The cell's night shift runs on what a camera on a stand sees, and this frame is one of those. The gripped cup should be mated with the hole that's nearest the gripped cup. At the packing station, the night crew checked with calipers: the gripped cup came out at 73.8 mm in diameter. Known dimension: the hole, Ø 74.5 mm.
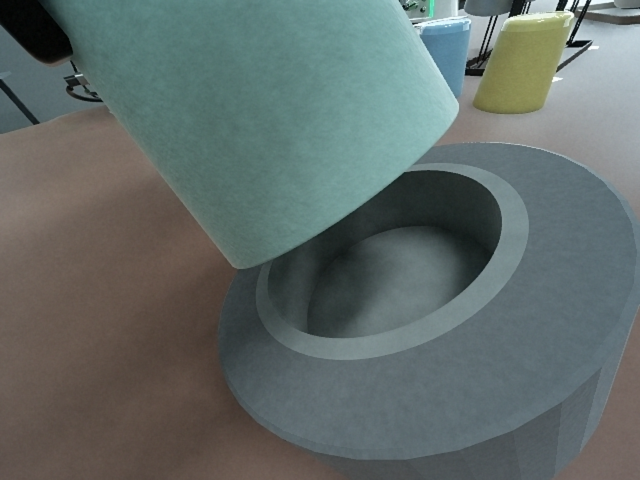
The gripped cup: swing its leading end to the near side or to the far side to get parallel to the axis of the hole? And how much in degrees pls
11 degrees to the far side
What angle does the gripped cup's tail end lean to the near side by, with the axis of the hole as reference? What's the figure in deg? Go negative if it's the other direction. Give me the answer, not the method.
-11
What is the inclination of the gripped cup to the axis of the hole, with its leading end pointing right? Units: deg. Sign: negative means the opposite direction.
7
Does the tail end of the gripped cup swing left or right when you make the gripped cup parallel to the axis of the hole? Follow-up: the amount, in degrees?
7 degrees right
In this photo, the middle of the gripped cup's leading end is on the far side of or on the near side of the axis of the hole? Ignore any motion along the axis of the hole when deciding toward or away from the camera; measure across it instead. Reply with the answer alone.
far side
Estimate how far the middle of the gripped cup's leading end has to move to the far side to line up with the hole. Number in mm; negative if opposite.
-3
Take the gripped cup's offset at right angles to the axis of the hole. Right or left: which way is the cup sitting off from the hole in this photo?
left
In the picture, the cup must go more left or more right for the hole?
More right
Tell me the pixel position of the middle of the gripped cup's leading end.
[329, 184]
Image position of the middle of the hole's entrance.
[362, 233]
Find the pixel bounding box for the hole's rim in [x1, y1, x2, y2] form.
[267, 170, 501, 338]
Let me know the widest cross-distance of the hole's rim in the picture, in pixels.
248
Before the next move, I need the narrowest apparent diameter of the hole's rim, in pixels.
147
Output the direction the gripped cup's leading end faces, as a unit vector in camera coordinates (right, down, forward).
[0.58, 0.75, 0.31]
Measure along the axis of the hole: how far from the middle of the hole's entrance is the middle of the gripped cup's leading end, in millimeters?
19 mm
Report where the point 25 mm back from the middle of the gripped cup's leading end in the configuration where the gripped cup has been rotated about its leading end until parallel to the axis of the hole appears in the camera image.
[286, 100]
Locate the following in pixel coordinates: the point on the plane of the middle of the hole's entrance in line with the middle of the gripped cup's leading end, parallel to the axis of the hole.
[354, 231]
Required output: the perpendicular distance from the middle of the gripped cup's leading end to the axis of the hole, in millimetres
4
